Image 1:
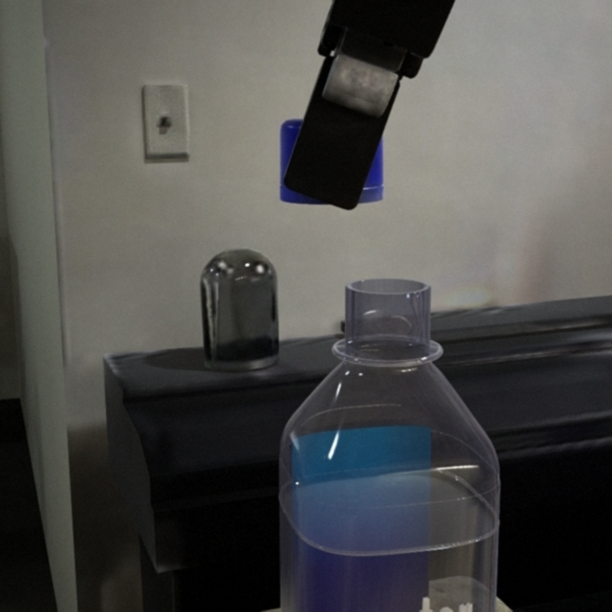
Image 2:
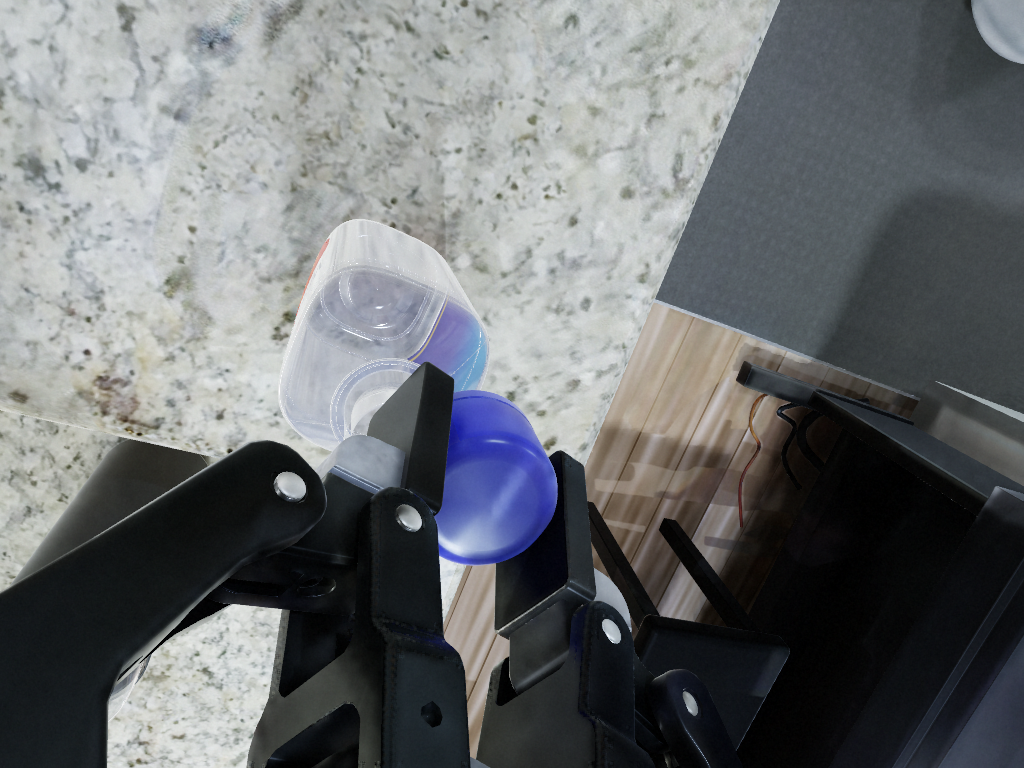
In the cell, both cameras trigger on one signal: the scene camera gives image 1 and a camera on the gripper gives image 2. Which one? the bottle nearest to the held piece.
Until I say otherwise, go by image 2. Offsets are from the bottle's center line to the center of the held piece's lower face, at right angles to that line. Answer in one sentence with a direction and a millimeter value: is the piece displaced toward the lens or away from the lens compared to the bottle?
It is displaced 6 mm toward the lens.
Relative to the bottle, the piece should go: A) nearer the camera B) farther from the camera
B
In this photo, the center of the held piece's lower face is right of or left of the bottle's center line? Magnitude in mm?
17 mm right
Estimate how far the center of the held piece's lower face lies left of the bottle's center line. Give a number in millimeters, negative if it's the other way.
-17
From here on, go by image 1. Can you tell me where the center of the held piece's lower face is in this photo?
(331, 199)
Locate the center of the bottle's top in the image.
(387, 285)
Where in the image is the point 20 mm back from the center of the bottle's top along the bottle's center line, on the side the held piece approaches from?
(388, 218)
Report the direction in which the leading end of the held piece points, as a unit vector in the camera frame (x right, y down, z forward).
[0.01, 0.98, 0.20]
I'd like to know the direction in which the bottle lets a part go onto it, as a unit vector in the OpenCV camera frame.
[0.01, 0.98, 0.21]
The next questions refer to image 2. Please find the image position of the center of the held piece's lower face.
(468, 453)
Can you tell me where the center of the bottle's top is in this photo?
(393, 443)
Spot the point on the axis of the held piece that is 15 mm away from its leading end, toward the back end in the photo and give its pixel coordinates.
(479, 485)
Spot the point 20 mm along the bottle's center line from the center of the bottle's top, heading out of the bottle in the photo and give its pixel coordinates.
(398, 481)
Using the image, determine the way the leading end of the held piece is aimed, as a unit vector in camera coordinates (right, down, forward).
[-0.21, -0.35, 0.91]
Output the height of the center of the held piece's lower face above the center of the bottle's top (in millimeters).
25
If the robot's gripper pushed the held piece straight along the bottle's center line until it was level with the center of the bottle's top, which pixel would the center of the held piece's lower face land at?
(454, 410)
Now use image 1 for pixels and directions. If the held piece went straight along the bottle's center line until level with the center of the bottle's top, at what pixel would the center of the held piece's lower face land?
(331, 281)
